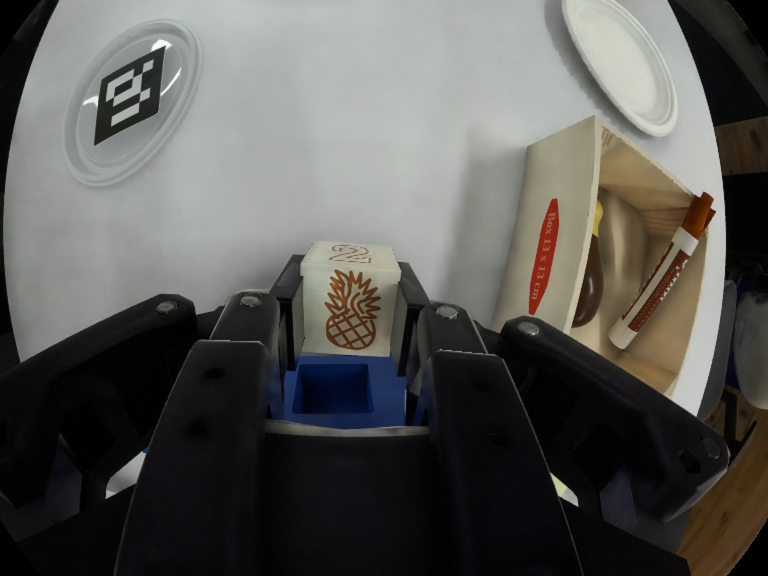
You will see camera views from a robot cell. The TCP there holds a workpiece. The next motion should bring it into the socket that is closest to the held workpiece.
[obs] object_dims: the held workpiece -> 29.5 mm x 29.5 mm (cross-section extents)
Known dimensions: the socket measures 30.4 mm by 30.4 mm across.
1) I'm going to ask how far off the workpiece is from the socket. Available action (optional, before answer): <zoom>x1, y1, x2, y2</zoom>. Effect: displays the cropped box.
<zoom>190, 240, 450, 500</zoom>
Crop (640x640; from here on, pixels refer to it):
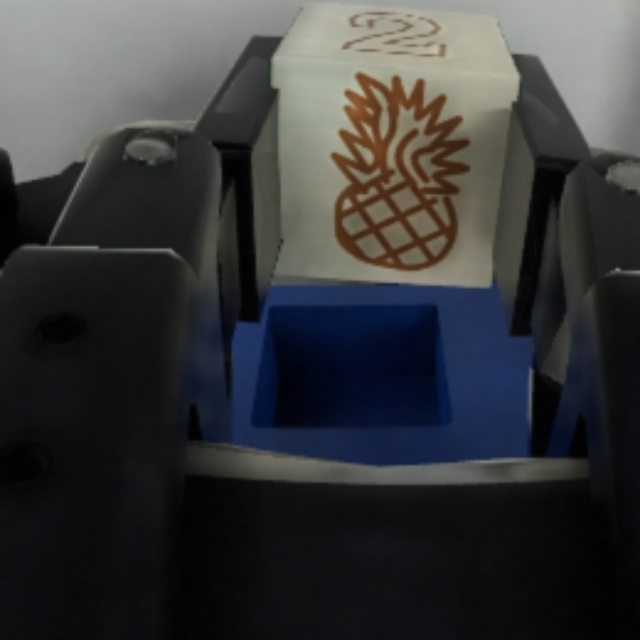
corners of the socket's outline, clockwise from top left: [269, 305], [437, 303], [453, 424], [249, 427]

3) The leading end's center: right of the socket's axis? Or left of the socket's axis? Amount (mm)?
right, 5.9 mm

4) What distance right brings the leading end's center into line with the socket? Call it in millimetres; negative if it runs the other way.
-5.9
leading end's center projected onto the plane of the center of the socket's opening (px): [387, 358]

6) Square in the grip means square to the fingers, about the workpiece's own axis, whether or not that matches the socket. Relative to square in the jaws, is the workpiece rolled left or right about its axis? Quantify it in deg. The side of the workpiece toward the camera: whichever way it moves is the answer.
left, 0.8°
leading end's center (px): [384, 228]

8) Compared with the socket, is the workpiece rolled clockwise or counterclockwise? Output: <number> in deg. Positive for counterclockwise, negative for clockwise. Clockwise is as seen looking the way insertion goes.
-2.6
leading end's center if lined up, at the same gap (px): [344, 230]
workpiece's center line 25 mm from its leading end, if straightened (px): [383, 66]
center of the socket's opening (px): [351, 361]
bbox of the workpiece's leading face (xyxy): [268, 176, 494, 290]

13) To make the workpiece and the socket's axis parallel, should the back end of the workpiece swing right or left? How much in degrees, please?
left, 3.9°

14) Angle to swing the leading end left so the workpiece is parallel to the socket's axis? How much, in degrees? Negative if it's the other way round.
-3.9

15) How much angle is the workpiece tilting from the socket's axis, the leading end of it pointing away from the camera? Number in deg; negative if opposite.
-1.5
